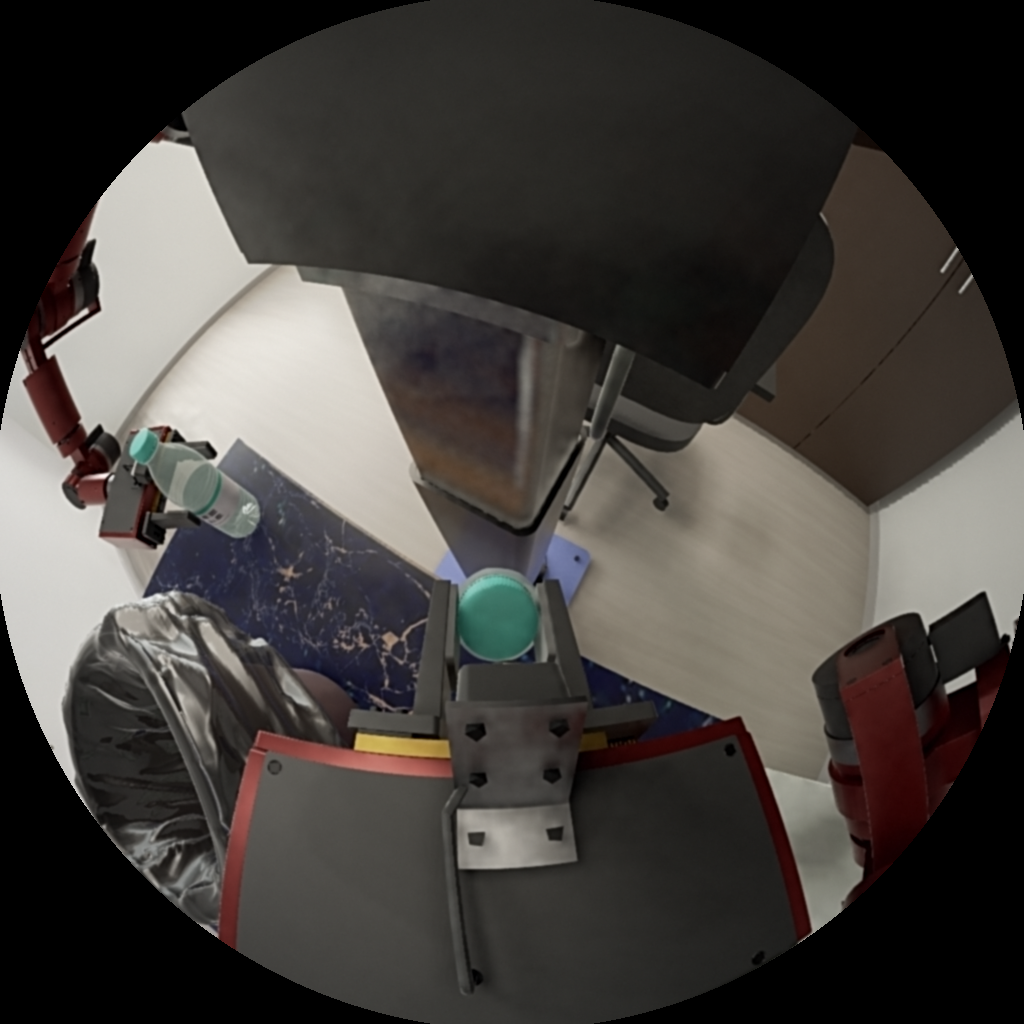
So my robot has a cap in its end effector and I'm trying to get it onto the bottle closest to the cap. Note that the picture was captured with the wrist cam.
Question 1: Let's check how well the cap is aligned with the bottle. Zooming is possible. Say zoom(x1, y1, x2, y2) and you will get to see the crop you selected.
zoom(400, 520, 560, 680)
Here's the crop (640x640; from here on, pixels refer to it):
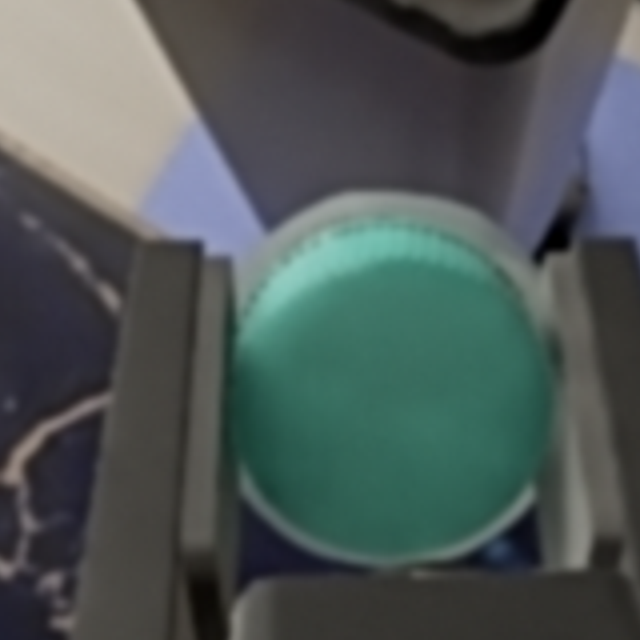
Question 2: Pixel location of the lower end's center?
(386, 369)
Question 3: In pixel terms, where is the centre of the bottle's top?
(373, 334)
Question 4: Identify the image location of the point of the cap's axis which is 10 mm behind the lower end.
(390, 395)
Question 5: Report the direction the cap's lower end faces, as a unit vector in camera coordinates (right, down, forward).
[-0.09, 0.01, 1.00]
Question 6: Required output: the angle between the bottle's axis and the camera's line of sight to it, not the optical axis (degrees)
8
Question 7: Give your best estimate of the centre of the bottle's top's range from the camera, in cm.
18.6 cm
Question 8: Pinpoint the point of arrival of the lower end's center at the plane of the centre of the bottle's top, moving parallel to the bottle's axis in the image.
(394, 392)
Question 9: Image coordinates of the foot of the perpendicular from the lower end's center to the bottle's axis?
(362, 302)
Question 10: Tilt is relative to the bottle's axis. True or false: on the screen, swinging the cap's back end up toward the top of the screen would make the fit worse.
False
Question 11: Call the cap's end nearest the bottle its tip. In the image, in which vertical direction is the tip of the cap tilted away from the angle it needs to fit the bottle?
Up
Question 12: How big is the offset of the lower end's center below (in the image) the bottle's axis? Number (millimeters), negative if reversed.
7
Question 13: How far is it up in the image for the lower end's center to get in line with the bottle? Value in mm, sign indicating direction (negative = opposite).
7
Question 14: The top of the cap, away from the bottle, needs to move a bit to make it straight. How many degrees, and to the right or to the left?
5° to the left
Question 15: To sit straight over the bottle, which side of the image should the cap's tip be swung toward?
Right
